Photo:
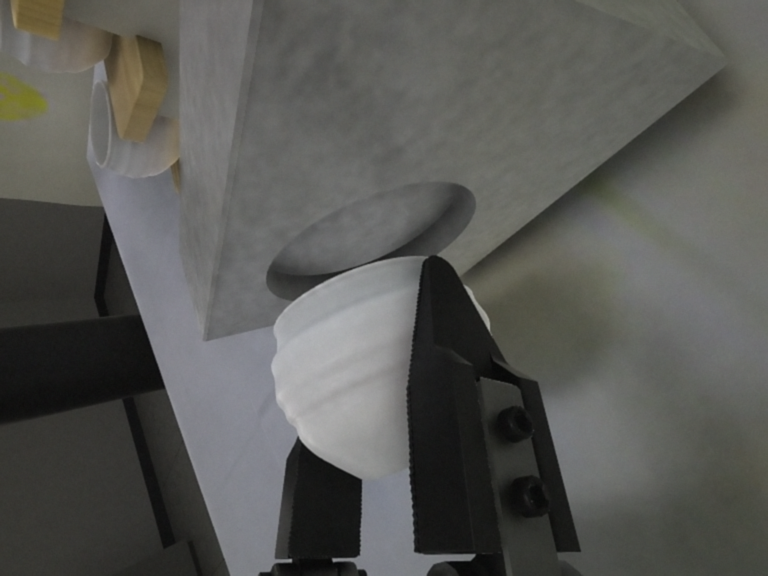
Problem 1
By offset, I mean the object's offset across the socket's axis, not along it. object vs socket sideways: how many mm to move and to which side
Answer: 9.0 mm, right

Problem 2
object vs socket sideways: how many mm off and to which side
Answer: 9.0 mm, left

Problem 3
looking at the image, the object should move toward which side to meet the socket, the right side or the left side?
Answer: the right side

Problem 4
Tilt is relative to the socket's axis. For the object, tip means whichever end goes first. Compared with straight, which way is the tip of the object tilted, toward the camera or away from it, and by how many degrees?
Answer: Away from the camera, 4°

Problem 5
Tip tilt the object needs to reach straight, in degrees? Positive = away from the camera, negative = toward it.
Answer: -4°

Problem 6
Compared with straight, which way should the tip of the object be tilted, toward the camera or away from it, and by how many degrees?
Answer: Toward the camera, 4°

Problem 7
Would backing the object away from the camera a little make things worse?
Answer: Yes

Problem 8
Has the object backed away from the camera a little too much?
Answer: Yes
